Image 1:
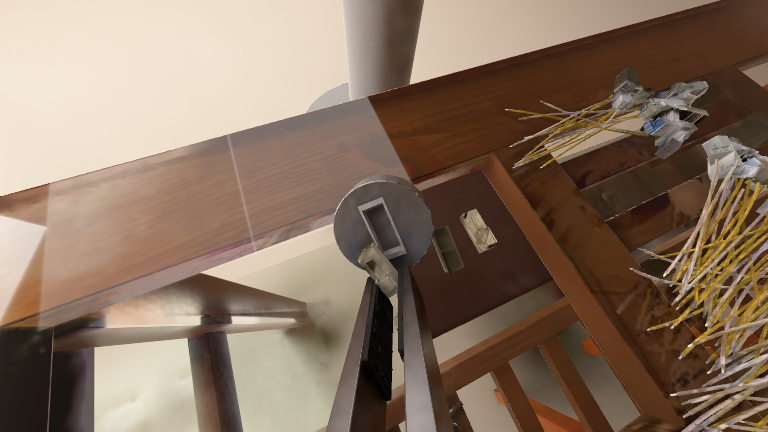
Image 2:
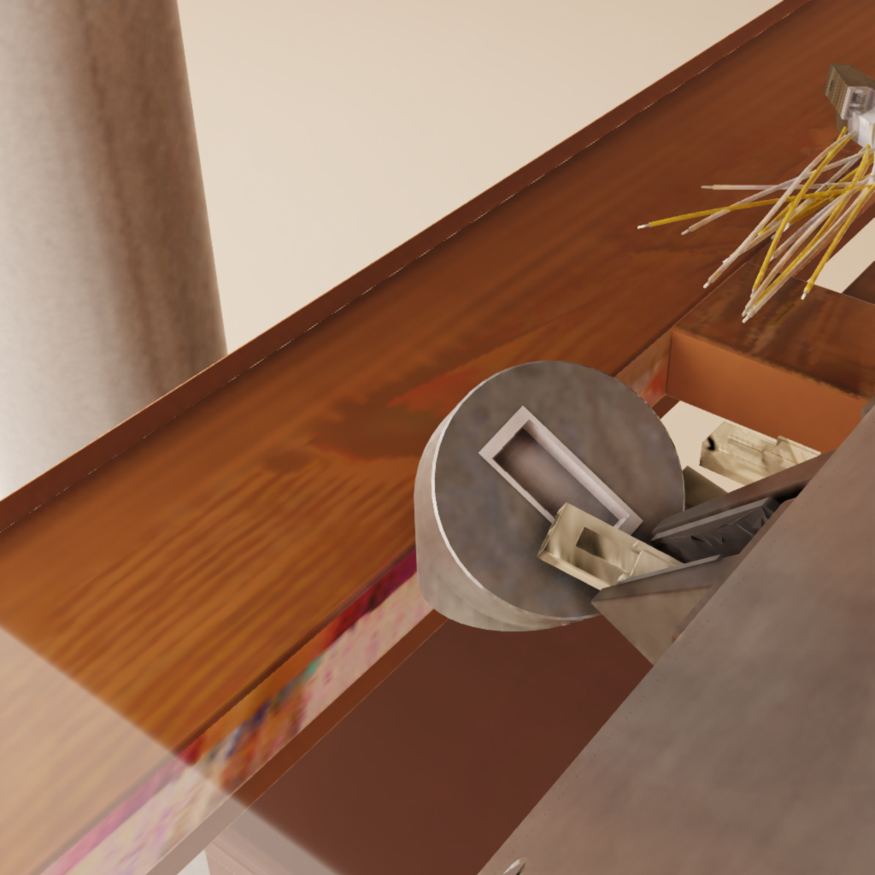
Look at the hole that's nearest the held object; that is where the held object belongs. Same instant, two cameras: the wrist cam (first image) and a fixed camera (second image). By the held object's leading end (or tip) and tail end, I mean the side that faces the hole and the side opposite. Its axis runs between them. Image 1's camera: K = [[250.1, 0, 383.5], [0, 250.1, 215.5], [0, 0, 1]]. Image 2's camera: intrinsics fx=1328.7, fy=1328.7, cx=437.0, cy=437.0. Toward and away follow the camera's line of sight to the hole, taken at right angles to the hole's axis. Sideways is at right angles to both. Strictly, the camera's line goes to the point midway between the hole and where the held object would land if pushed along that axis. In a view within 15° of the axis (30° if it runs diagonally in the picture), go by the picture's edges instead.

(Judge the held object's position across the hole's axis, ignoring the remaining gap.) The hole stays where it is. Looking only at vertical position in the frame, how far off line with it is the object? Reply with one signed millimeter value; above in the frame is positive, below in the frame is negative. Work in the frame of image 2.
-19 mm
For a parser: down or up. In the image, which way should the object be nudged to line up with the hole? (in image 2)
up
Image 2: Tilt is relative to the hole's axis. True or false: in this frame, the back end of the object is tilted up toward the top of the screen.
True
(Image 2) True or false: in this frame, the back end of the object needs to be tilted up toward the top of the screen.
False
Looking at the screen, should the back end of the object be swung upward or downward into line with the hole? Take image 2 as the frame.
downward
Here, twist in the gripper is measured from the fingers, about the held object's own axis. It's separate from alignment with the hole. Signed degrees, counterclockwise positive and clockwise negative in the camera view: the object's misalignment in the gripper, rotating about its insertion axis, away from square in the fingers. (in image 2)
16°
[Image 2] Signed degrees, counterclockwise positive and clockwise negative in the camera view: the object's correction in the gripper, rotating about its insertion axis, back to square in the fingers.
-16°
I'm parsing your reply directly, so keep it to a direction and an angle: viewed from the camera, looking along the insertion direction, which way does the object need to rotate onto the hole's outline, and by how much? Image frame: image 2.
clockwise 16°
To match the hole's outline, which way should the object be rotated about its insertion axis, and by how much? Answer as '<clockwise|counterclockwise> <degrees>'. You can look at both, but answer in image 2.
clockwise 16
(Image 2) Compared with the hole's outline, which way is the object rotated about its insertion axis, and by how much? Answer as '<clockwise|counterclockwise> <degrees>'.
counterclockwise 16
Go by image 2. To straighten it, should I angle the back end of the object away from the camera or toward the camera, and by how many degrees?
Away from the camera, 2 degrees
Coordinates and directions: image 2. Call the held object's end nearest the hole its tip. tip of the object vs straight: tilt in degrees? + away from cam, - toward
+2°
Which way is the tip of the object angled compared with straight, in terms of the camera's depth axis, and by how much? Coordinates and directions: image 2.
Away from the camera, 2°
